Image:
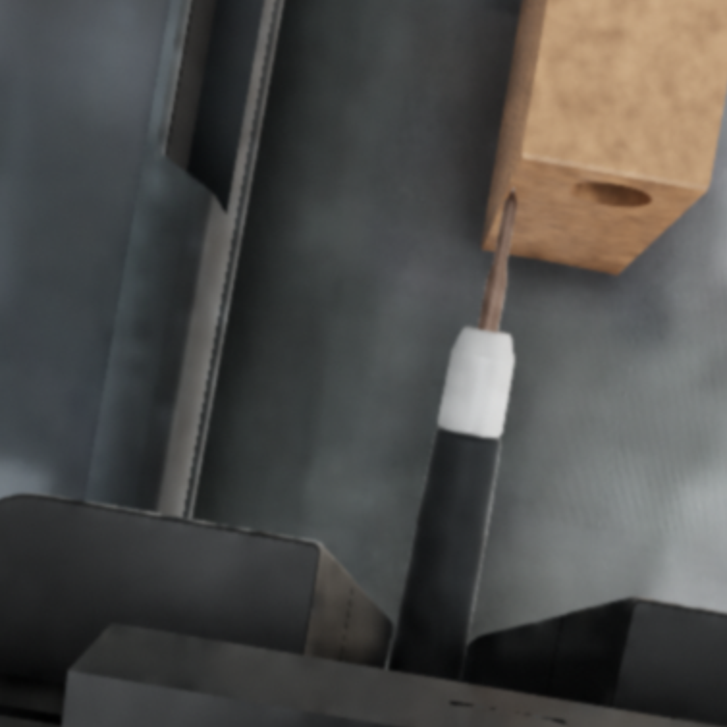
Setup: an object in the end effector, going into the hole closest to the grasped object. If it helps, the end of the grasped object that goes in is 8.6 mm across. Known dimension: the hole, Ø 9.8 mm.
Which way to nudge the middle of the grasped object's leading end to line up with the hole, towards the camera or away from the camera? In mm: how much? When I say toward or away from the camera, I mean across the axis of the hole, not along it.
towards, 2.1 mm
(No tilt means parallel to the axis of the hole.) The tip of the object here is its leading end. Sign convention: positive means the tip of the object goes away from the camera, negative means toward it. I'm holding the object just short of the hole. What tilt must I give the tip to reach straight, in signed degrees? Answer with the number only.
10
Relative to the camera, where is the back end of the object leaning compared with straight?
Away from the camera
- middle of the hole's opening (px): (610, 194)
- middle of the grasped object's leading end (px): (514, 186)
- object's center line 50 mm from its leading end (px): (440, 589)
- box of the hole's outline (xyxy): [568, 182, 651, 206]
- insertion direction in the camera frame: [0.16, -0.98, -0.08]
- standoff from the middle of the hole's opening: 0.1 mm
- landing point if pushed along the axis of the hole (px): (514, 185)
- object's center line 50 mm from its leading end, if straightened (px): (443, 600)
